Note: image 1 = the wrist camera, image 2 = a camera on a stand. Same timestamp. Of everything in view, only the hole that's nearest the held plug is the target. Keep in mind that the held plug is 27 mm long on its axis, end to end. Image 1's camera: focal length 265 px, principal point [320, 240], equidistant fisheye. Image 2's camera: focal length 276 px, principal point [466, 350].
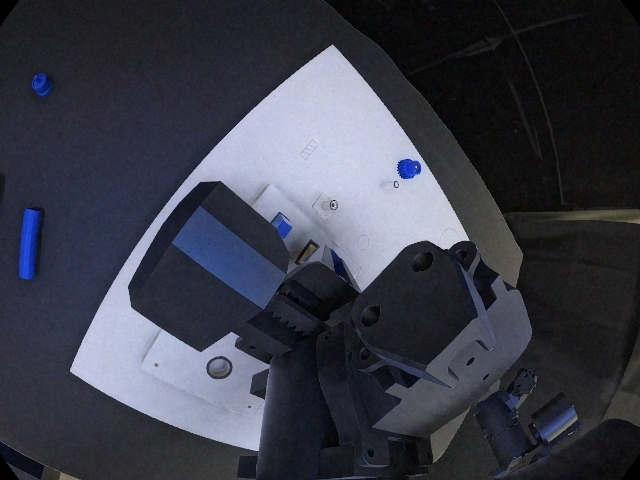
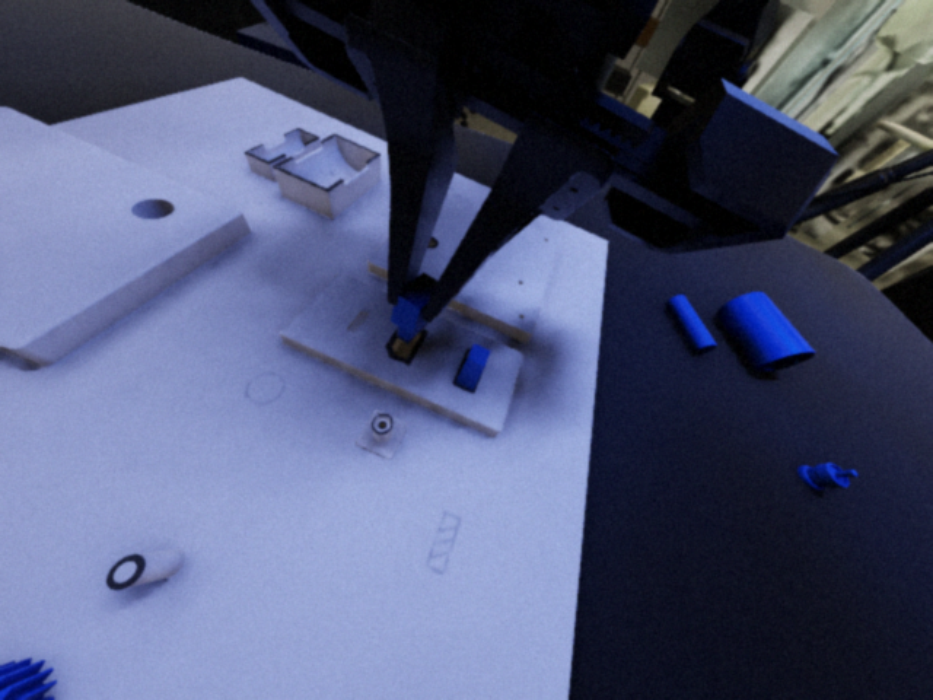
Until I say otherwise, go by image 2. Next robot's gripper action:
Swing the held plug's rear end 6.2 deg to the left and 7.4 deg nearer to the camera, pivoting on its leading end. Move the held plug 1.6 mm to the left. Then guide it straight in.
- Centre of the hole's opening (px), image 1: [308, 256]
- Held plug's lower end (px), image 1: [313, 257]
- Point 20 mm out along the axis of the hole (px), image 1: [321, 259]
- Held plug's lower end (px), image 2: [410, 330]
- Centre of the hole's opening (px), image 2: [406, 341]
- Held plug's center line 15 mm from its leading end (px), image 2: [416, 309]
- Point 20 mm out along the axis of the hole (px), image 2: [408, 318]
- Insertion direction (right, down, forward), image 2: [-0.23, 0.51, 0.83]
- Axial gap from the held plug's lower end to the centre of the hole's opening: 10.5 mm
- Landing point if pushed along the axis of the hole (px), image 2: [409, 342]
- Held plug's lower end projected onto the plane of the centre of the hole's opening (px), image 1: [307, 255]
